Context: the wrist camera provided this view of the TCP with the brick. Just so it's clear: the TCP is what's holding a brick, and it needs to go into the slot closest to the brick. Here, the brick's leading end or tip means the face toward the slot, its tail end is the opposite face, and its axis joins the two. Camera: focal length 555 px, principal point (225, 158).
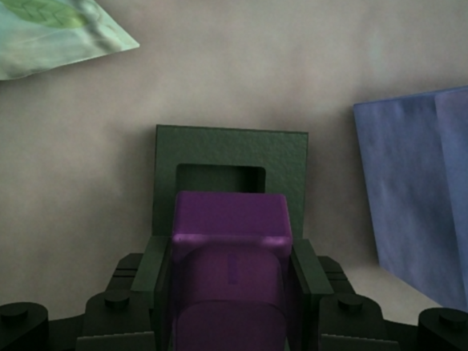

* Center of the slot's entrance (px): (217, 257)
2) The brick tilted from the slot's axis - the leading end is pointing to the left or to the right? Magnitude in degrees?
Right, 5°
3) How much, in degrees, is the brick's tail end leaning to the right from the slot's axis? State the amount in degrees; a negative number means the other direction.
-5
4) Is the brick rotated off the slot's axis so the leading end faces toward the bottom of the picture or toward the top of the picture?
Up
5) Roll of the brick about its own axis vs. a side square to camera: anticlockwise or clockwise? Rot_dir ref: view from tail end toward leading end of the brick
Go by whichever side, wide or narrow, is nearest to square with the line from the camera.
Clockwise
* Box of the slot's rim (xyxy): [167, 163, 266, 347]
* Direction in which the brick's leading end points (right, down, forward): [-0.01, -0.53, 0.85]
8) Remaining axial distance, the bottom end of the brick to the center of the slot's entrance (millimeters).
Can't tell exactly when looking along the axis: probably 7 to 27 mm. A side view would help.
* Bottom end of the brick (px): (226, 276)
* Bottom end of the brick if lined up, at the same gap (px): (224, 276)
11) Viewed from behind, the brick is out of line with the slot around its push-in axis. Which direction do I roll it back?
Clockwise
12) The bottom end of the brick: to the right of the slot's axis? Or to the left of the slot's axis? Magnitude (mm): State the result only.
Right, 0.5 mm
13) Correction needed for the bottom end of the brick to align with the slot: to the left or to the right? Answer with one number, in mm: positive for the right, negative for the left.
-0.5
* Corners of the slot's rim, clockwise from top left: (176, 163), (266, 166), (256, 347), (167, 347)
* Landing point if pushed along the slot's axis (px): (218, 257)
